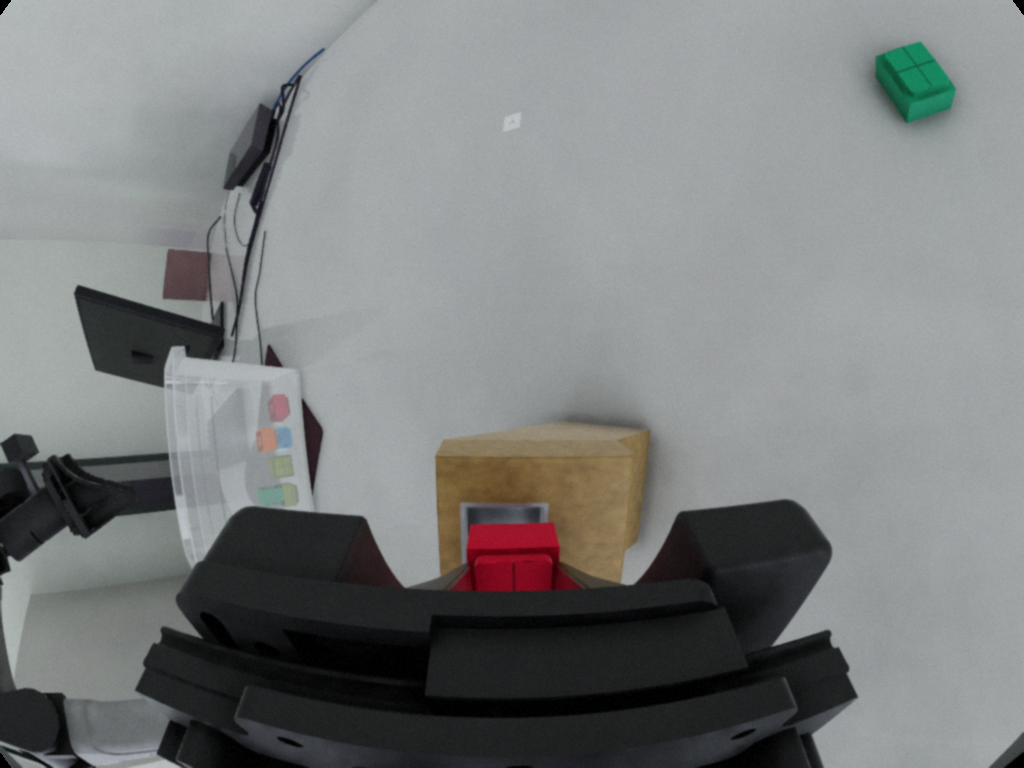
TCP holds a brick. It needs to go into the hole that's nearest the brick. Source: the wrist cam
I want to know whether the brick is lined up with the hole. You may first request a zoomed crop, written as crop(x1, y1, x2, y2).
crop(430, 440, 610, 620)
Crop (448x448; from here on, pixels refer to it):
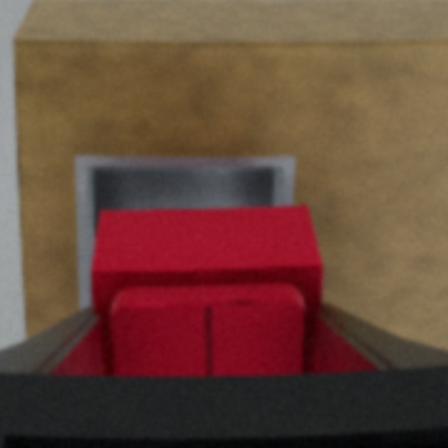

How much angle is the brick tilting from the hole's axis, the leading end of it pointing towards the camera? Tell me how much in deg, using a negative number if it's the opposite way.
1

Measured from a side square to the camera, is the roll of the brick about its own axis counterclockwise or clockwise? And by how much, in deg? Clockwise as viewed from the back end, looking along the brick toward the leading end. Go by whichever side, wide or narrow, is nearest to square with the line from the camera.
1 deg clockwise

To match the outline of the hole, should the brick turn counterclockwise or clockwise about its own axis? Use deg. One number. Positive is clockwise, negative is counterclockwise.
2

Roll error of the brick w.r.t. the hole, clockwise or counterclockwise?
counterclockwise

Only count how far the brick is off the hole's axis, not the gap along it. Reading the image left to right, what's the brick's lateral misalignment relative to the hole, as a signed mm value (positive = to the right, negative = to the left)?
+3 mm

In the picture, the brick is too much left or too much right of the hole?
Too much right
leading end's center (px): [205, 296]
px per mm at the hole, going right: 5.9
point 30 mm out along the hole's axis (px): [187, 345]
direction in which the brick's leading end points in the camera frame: [-0.02, -0.14, 0.99]
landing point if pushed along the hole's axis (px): [202, 253]
